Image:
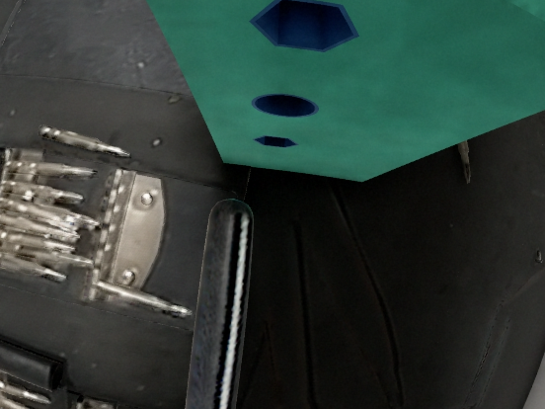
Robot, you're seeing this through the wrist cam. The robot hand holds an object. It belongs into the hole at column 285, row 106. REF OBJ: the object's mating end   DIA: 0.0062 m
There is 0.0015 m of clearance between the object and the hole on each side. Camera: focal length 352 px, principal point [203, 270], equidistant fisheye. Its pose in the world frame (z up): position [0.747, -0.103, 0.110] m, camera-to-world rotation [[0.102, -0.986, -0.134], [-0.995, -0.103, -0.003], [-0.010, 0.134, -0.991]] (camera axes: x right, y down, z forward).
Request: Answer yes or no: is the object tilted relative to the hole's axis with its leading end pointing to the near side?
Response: no

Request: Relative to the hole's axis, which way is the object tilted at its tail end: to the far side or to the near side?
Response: near side

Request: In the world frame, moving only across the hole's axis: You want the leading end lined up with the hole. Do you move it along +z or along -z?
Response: -z

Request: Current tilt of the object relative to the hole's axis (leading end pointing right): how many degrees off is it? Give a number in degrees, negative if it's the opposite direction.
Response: -0.7

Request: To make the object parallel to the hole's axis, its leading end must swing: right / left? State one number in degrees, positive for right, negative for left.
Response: 0.7

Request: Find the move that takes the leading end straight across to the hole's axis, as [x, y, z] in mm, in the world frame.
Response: [0.0, -7.0, -8.5]

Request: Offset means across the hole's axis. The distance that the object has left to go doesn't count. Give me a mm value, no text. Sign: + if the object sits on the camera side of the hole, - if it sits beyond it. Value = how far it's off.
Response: 9

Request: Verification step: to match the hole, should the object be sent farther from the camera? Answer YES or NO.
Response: YES
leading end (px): [233, 198]
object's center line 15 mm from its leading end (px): [220, 321]
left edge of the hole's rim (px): [254, 103]
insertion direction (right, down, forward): [0.10, -0.99, -0.13]
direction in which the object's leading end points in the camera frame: [0.10, -0.99, -0.04]

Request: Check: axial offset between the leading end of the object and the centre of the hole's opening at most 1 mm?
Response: no
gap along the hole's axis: 16 mm
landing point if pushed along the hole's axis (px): [245, 78]
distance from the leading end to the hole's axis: 11 mm
